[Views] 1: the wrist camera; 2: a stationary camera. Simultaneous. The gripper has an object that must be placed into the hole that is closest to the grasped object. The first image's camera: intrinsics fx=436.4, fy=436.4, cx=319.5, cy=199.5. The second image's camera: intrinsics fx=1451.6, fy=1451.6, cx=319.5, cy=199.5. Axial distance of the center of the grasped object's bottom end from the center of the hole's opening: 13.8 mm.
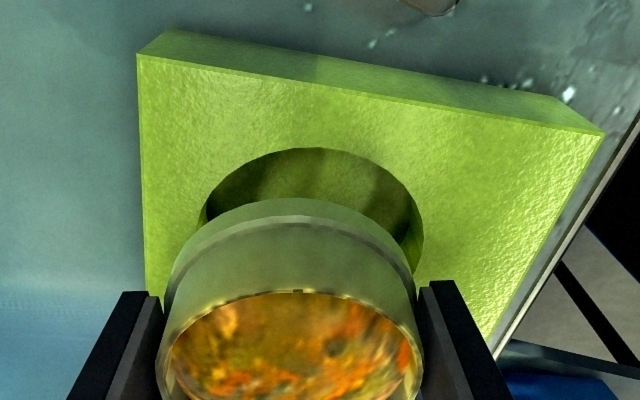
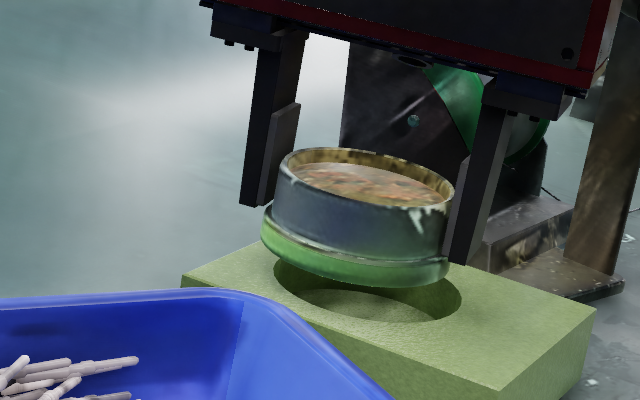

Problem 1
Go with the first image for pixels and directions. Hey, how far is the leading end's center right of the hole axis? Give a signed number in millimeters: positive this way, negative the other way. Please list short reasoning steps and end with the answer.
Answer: Leading end at (292, 296), hole at (310, 250)
Gap along the axis ≈ 13.8 mm
Pushed straight in, it lands at (293, 266)
Its miss has a component of 16.9 px left
Scale that way ≈ 3.0 px/mm
Offset = 16.9 / 3.0 = 5.6 mm
So: -5.6

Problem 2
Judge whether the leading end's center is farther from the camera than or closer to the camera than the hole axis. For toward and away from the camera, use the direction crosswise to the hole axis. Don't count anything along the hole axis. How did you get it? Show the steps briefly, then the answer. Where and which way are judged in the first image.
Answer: The first image: leading end at (292, 296), hole at (310, 250)
The second image: leading end at (354, 251), hole at (367, 283)
Let g be the gap along the axis, d the offset away from the first image's camera, and s the offset to the right in the first image
s ≈ -5.6 mm
In the first image it looks 14.1 mm out along the axis: 0.63 g + 0.78 d + 0.02 s = 14.1
In the second image it looks 10.9 mm out along the axis: 0.93 g - 0.34 d - 0.09 s = 10.9
Solving: g = 13.8 mm, d = 7.1 mm
So: Farther

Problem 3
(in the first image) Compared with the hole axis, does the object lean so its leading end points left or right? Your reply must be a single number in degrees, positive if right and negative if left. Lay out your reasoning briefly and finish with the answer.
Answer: Leading end at (292, 296)
30 mm back along its center line: (292, 381)
If it were straight, that would be at (290, 381)
The difference has a component of 1.9 px right
At about 3.96 px/mm, that's 1.9 / 3.96 = 0.5 mm
Its back end leans asin(0.5 / 30) = 1° that way, so its leading end points left
So: -1
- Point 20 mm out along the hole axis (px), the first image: (311, 293)
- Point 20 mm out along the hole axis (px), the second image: (376, 235)
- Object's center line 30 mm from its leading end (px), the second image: (368, 178)
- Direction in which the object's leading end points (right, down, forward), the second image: [-0.17, 0.93, 0.31]
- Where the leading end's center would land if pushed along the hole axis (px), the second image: (348, 284)
